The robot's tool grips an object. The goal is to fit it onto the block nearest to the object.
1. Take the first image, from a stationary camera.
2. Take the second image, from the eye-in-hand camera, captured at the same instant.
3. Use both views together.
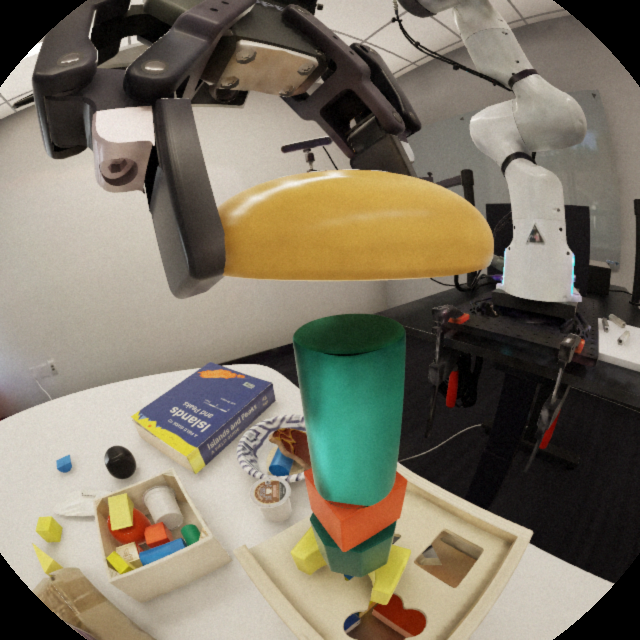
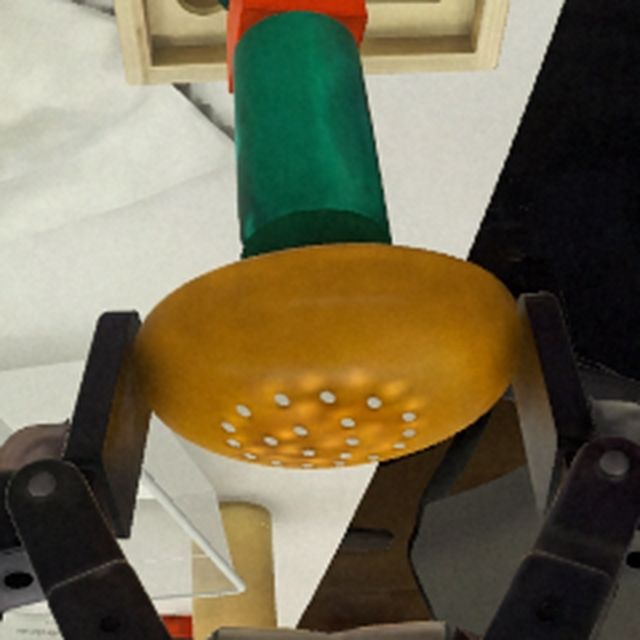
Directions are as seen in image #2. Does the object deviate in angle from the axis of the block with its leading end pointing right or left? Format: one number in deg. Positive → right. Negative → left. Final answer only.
0
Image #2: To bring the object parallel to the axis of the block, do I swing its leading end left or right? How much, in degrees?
0°
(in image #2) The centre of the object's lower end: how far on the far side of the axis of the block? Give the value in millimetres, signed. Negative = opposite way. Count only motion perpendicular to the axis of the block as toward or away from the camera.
-0.1
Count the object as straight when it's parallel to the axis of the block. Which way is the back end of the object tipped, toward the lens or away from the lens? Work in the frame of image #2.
Away from the lens
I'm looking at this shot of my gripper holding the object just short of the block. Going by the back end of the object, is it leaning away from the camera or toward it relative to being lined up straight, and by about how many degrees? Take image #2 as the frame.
Away from the camera, 5°
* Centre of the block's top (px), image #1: (349, 328)
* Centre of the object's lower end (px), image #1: (344, 252)
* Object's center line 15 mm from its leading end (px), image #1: (342, 193)
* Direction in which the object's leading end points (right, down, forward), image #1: [0.04, 0.94, 0.35]
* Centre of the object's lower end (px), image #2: (327, 343)
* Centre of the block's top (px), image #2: (317, 258)
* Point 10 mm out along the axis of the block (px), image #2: (321, 299)
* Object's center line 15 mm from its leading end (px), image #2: (335, 418)
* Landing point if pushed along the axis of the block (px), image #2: (318, 257)
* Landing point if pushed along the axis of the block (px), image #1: (349, 327)
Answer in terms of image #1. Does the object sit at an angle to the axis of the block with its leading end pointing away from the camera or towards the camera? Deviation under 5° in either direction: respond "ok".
ok
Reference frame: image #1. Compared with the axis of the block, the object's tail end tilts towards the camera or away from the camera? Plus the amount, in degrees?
Towards, 4°
